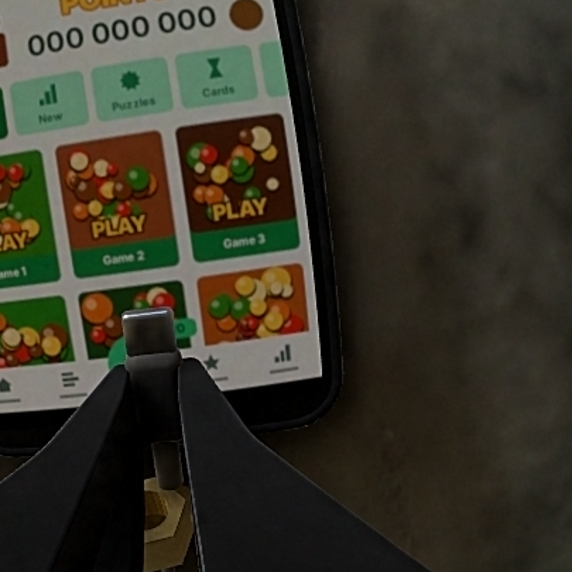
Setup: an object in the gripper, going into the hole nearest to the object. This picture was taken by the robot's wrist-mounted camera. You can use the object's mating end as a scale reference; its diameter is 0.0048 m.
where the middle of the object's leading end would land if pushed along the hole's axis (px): [171, 487]
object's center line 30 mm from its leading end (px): [151, 348]
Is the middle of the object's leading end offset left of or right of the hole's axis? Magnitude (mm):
right, 6 mm
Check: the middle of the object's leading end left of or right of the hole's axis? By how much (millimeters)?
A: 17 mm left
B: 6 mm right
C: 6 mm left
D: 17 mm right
B
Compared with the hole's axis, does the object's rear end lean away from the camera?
yes
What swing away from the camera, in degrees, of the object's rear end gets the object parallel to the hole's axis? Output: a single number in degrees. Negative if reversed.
-14
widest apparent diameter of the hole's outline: 46 px
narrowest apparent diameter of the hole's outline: 39 px
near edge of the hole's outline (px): [151, 529]
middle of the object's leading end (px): [170, 481]
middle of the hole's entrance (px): [145, 510]
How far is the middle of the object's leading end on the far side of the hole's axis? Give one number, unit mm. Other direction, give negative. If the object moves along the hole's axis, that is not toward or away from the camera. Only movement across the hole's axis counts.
3
